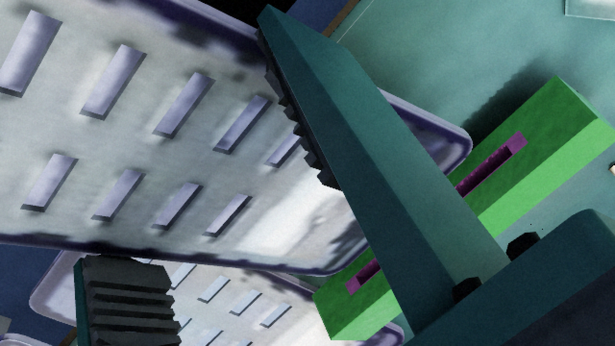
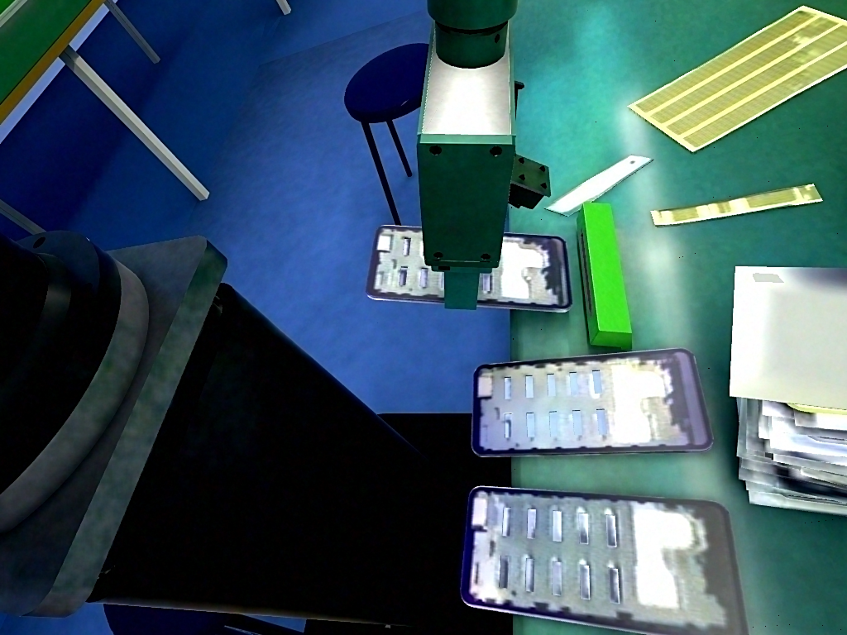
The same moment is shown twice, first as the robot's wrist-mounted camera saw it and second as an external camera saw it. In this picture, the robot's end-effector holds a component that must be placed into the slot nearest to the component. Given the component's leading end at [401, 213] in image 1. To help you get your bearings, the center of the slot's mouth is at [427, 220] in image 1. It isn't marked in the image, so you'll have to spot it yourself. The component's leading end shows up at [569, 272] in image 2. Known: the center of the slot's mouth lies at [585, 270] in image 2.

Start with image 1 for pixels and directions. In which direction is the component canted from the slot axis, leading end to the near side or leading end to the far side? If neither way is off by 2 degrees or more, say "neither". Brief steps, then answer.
Leading end at [401, 213]
50 mm back along its center line: [302, 188]
If it were straight, that would be at [303, 187]
The difference has a component of 0.8 px to the far side
At about 2.32 px/mm, that's 0.8 / 2.32 = 0.3 mm
Its tail end leans asin(0.3 / 50) = 0° that way
=> neither

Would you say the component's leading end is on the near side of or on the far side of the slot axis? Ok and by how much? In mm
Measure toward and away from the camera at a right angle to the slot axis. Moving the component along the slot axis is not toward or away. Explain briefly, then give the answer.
Image 1: leading end at [401, 213], slot at [427, 220]
Image 2: leading end at [569, 272], slot at [585, 270]
Let g be the gap along the axis, d the offset away from image 1's camera, and s the offset downward in image 1
s ≈ -0.1 mm
In image 1 it looks 9.5 mm out along the axis: 0.55 g + 0.83 d = 9.5
In image 2 it looks 12.6 mm out along the axis: 0.96 g + 0.06 d - 0.27 s = 12.6
Solving: g = 12.9 mm, d = 2.9 mm
=> Far side, 2.9 mm

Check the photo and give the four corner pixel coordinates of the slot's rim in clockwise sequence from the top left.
[355, 275], [504, 144], [512, 154], [360, 286]

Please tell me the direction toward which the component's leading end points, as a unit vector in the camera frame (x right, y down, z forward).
[0.70, 0.20, 0.69]

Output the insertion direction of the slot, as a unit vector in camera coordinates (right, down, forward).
[0.70, 0.20, 0.69]

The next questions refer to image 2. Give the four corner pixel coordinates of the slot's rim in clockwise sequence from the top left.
[582, 232], [591, 309], [589, 312], [580, 236]

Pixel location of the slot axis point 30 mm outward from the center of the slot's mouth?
[549, 267]

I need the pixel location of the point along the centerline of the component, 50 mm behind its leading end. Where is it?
[508, 268]

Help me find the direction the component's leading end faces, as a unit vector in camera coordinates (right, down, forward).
[1.00, 0.07, -0.03]

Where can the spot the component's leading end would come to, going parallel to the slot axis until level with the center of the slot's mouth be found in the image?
[585, 273]

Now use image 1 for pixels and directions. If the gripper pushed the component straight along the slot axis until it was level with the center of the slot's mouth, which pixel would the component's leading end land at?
[421, 218]

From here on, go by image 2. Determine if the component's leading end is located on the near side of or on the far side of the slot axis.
Far side

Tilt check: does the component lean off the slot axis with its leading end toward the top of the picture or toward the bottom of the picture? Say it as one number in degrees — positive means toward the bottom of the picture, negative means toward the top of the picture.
0
